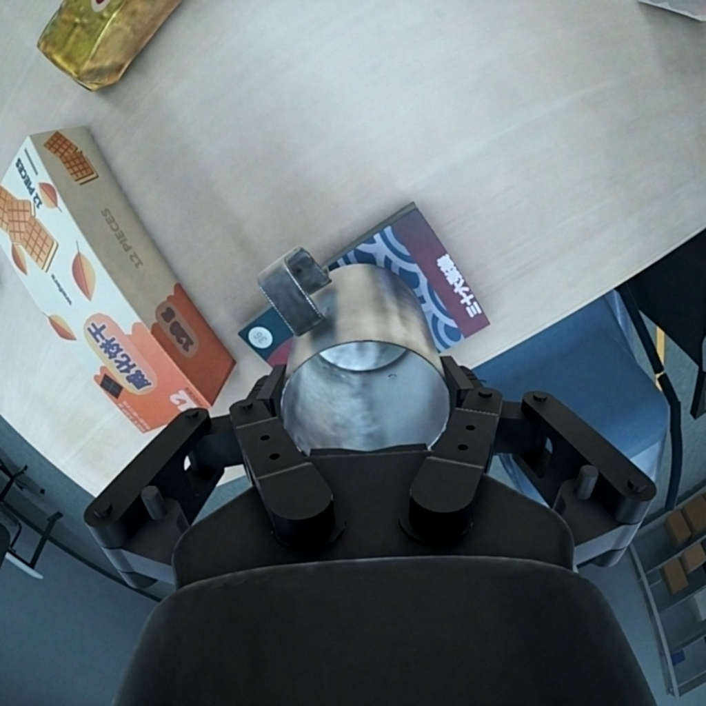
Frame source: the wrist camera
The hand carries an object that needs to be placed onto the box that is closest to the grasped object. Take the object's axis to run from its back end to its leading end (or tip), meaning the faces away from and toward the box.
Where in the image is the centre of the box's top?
(363, 328)

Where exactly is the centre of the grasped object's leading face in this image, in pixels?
(361, 322)

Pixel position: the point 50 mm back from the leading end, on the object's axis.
(363, 370)

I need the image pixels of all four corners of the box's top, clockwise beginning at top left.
(236, 334), (419, 204), (491, 325), (322, 416)

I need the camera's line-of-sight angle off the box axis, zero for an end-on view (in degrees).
31°

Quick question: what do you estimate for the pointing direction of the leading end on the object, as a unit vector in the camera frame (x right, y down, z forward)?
[0.00, -0.50, 0.87]

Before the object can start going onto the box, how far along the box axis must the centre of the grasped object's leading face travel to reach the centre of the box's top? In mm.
25 mm

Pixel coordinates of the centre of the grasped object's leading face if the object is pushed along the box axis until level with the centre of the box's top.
(361, 302)

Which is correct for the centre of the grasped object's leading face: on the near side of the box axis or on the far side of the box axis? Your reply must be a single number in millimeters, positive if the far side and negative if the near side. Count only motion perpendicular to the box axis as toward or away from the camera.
-19

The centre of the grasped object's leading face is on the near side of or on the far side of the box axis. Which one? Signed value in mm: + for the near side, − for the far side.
19

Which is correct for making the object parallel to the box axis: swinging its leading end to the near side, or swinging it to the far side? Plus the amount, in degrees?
near side, 5°

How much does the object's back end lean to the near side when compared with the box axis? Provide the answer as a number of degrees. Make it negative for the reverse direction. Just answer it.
5
